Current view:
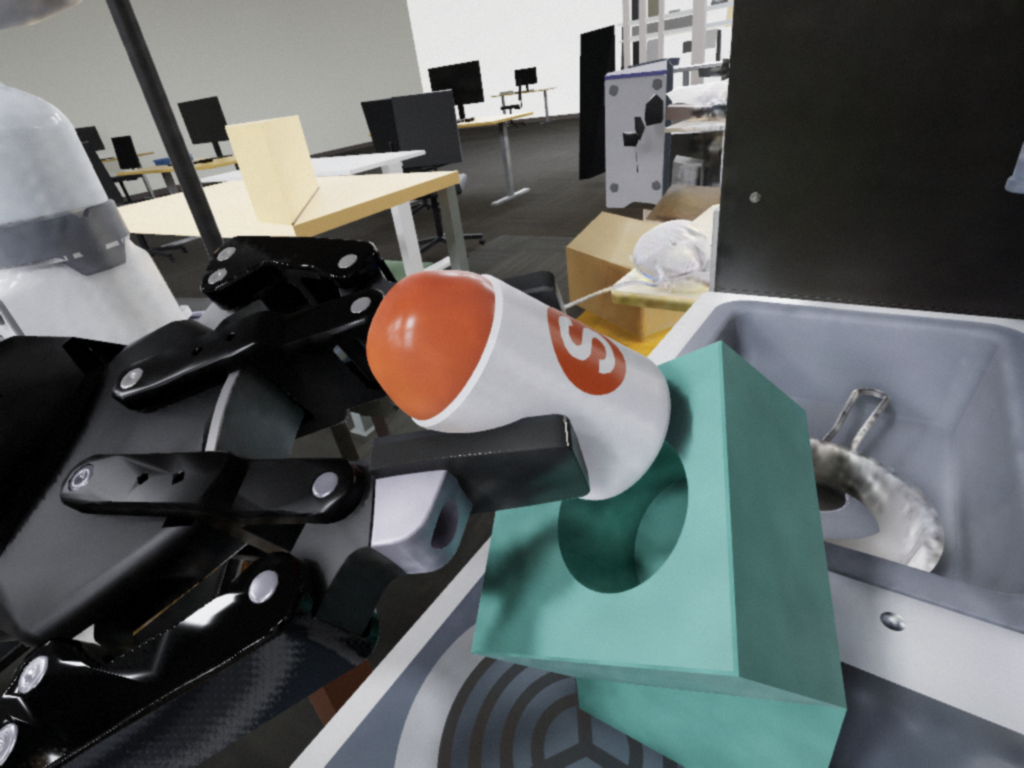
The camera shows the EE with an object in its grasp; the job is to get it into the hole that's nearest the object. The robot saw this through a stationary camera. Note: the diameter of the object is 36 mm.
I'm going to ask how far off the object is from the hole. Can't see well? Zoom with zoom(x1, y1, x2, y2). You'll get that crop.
zoom(290, 180, 870, 760)
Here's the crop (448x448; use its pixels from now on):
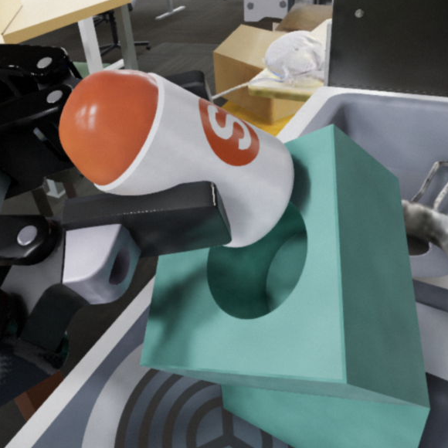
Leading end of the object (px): (247, 190)
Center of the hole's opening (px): (252, 252)
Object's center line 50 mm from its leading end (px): (107, 121)
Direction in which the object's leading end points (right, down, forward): [0.77, 0.37, 0.52]
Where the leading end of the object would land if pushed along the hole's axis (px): (268, 202)
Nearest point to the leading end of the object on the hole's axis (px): (230, 242)

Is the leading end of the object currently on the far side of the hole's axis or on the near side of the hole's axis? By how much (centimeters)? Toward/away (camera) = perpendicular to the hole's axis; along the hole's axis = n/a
Far side, 0.38 cm

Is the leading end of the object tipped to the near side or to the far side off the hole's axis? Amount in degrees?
Far side, 1 deg

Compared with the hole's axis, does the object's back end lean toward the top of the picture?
No

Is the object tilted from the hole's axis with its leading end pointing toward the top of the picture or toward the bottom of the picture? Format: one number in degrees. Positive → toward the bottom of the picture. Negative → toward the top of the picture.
-4
